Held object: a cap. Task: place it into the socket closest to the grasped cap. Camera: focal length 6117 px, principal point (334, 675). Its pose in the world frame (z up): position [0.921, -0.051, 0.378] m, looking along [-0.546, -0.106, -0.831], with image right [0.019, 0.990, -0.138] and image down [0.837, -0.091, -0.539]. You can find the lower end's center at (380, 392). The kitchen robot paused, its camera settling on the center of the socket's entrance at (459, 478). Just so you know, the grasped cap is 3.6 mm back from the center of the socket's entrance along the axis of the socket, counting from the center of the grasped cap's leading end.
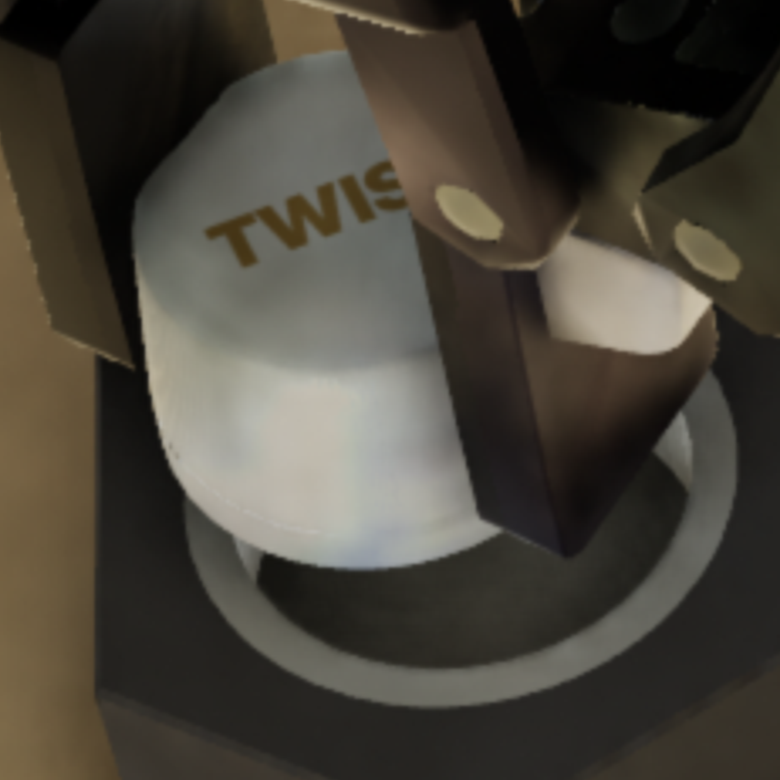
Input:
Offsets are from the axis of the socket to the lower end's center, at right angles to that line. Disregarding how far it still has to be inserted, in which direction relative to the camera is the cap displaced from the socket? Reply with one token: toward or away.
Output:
away
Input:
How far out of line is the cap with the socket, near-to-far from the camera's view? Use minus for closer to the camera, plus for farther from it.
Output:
+6 mm
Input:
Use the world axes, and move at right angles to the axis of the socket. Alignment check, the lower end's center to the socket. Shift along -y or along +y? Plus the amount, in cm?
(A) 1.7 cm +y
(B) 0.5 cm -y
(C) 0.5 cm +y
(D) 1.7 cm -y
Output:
C
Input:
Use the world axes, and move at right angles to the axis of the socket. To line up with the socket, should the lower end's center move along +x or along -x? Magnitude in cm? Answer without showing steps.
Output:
0.6 cm +x
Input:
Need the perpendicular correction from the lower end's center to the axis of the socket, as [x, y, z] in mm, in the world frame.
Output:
[5.7, 5.1, 0.0]
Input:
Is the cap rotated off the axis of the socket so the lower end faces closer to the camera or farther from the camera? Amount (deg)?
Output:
1° closer
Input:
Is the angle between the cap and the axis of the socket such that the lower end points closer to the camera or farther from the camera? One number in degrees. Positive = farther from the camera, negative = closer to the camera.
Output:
-1
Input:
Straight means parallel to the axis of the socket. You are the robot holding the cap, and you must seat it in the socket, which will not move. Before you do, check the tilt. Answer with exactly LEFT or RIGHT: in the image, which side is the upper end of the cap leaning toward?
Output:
RIGHT
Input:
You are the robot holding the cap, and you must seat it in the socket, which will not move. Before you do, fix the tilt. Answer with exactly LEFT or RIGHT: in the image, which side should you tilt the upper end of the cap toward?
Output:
LEFT
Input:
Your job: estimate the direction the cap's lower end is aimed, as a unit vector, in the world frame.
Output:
[0.03, -0.02, -1.00]
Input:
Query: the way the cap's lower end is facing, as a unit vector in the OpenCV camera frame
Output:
[0.11, 0.56, 0.82]
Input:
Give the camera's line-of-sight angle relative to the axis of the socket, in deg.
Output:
35
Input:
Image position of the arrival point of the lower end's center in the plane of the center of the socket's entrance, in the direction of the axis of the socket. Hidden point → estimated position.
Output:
(386, 420)
